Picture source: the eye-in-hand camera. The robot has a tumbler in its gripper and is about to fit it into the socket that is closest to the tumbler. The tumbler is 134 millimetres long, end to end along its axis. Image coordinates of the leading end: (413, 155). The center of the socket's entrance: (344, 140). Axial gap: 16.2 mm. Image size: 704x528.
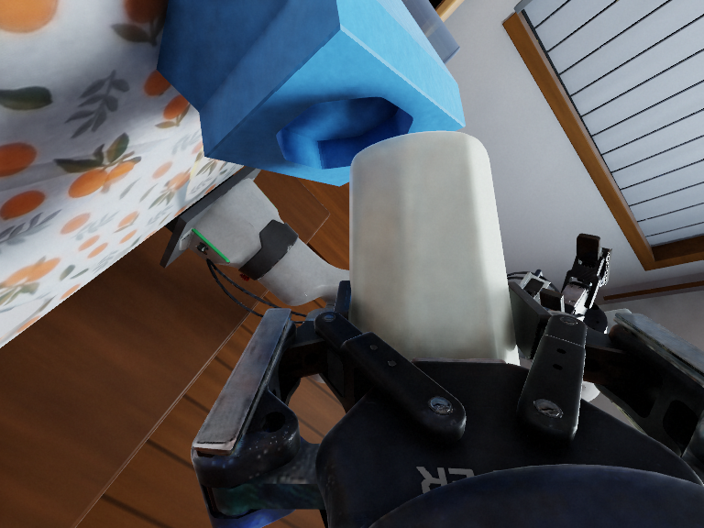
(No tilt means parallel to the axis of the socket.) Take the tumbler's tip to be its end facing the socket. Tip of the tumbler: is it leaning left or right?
Right.

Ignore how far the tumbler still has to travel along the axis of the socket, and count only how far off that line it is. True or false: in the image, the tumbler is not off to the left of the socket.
True

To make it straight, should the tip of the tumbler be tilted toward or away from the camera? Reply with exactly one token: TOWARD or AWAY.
AWAY

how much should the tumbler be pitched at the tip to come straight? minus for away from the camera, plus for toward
-5°
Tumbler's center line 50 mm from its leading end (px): (420, 252)
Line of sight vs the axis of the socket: 63°
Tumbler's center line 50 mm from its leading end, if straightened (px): (430, 251)
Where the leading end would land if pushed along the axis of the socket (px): (408, 126)
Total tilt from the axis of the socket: 7°
